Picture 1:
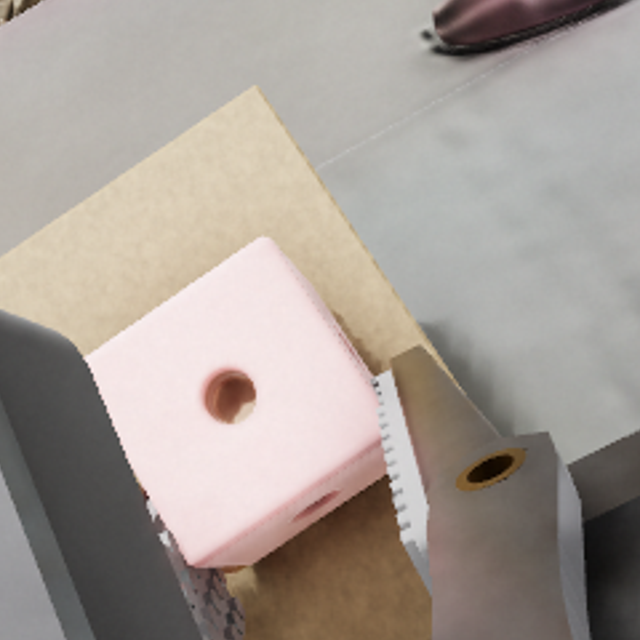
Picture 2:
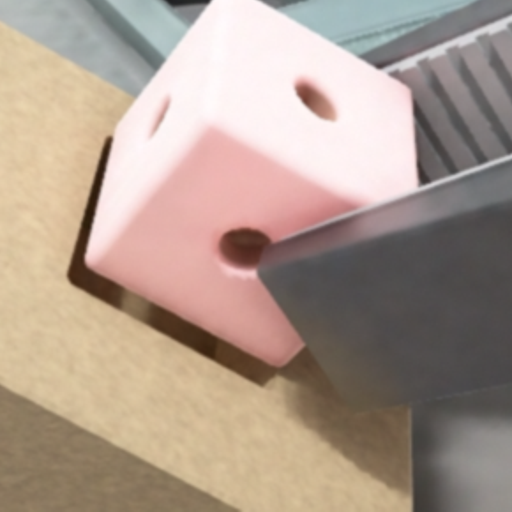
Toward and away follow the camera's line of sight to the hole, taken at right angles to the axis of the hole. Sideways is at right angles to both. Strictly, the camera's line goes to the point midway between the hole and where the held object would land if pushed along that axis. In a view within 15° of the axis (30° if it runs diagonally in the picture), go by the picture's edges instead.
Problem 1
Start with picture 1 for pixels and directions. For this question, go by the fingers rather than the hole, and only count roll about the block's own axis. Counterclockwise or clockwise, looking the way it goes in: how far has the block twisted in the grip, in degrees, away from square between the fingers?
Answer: counterclockwise, 8 degrees
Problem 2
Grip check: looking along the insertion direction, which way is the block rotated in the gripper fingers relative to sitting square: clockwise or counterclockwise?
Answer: Counterclockwise
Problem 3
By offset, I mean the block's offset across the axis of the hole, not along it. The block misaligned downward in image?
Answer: No
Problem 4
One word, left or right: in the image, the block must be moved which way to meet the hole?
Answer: left
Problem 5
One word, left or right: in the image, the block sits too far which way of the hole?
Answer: right
